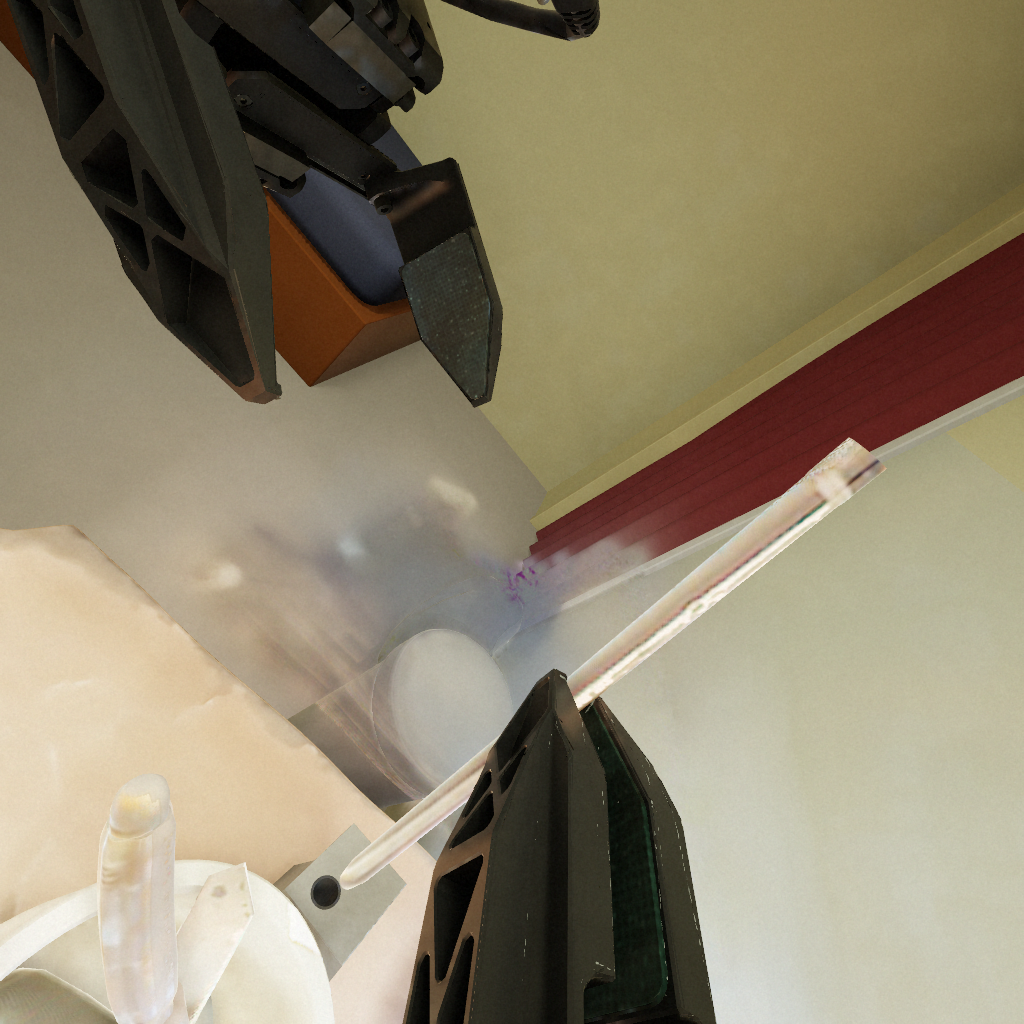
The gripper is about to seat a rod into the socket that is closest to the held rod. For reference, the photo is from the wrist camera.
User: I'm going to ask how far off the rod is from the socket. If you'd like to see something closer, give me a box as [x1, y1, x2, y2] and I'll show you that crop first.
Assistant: [210, 774, 460, 1024]
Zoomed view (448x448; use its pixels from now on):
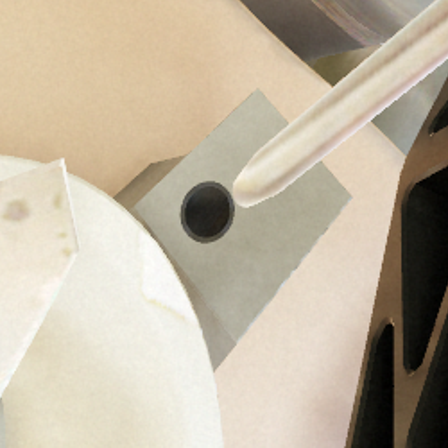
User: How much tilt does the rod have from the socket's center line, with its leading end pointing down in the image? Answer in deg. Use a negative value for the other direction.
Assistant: -4
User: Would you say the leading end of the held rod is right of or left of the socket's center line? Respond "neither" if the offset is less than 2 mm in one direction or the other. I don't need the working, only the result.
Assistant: neither
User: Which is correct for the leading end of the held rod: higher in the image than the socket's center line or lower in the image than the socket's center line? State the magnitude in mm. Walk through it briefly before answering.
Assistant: Leading end at (246, 189), socket at (207, 211)
Gap along the axis ≈ 31.9 mm
Pushed straight in, it lands at (178, 284)
Its miss has a component of 77.8 px down in the image
Scale that way ≈ 6.48 px/mm
Offset = 77.8 / 6.48 = 12.0 mm
Answer: Lower, 12.0 mm
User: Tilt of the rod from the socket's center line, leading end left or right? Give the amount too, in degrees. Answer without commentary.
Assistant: Left, 8°
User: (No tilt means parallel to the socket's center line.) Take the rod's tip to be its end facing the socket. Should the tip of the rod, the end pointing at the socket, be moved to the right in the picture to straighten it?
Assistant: Yes
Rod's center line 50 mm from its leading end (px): (415, 51)
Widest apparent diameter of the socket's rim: 52 px
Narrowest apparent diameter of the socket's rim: 45 px
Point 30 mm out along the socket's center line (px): (269, 124)
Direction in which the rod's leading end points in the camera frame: [-0.61, 0.68, 0.40]
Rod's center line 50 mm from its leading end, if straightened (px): (377, 8)
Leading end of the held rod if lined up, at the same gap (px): (273, 118)
